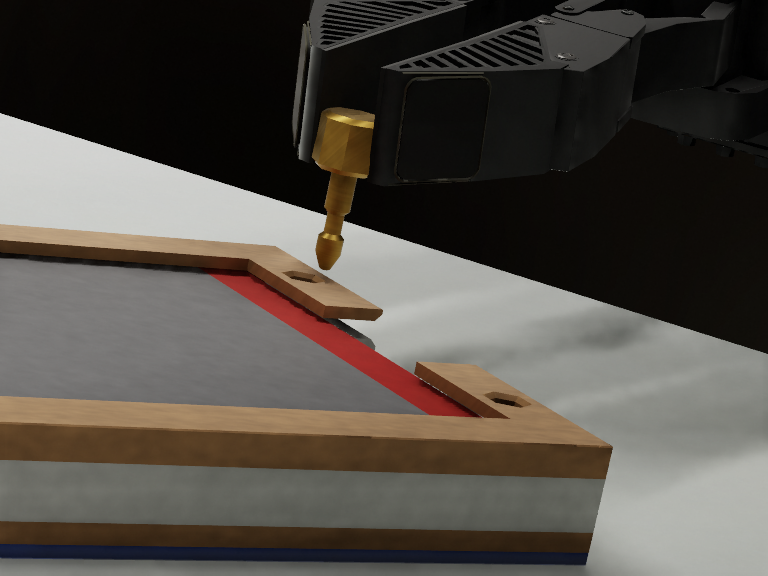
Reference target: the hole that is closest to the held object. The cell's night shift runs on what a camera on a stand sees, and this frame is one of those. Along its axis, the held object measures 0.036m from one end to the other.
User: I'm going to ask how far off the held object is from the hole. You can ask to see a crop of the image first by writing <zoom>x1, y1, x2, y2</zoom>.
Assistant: <zoom>230, 130, 440, 340</zoom>
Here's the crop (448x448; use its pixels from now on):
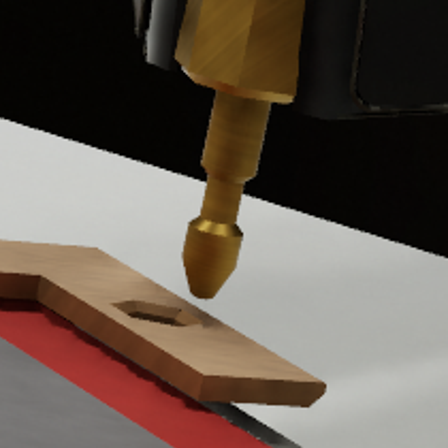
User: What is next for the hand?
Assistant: Shift the held object 4.3 mm to the left and 2.2 mm nearer to the camera. Then push it straight in.
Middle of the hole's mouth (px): (157, 313)
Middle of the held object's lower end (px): (201, 297)
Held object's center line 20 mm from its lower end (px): (239, 117)
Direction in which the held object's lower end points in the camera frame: [-0.21, 0.95, 0.22]
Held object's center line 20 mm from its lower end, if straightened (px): (238, 117)
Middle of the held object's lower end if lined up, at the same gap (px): (161, 293)
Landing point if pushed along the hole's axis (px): (197, 317)
